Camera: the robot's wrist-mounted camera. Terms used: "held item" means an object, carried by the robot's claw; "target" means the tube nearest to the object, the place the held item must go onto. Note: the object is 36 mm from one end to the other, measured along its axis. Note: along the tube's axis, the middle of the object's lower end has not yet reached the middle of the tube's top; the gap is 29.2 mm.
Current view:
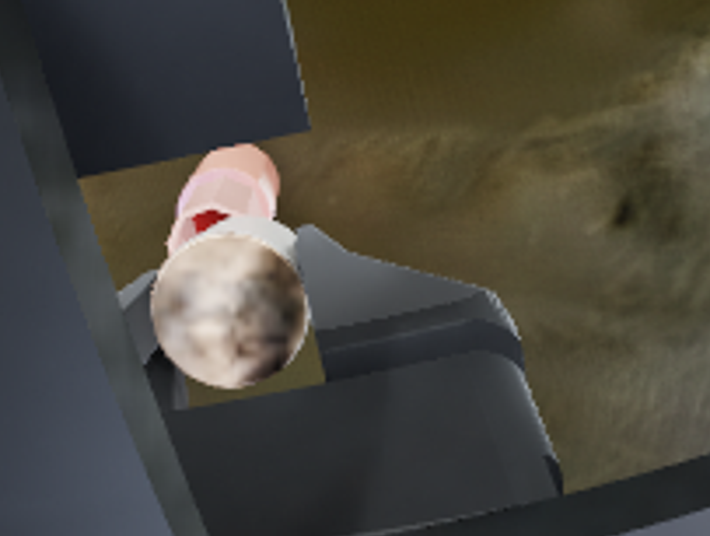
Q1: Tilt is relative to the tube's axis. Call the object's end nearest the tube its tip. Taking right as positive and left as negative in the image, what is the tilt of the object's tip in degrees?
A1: 4°
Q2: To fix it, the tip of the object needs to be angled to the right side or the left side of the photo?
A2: It needs to be angled to the left side.
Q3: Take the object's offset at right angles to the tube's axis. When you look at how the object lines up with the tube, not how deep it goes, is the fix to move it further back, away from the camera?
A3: Yes
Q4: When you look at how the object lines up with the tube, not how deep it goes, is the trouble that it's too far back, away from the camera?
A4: No
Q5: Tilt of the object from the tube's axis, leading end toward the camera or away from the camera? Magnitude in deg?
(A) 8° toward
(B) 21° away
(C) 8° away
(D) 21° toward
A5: C
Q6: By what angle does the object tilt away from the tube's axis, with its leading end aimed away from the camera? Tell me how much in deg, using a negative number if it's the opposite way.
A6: 8
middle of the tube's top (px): [212, 246]
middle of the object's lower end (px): [249, 280]
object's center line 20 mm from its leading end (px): [238, 296]
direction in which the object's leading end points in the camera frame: [0.05, 0.07, 1.00]
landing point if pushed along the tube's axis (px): [257, 244]
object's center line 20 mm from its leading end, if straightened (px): [243, 312]
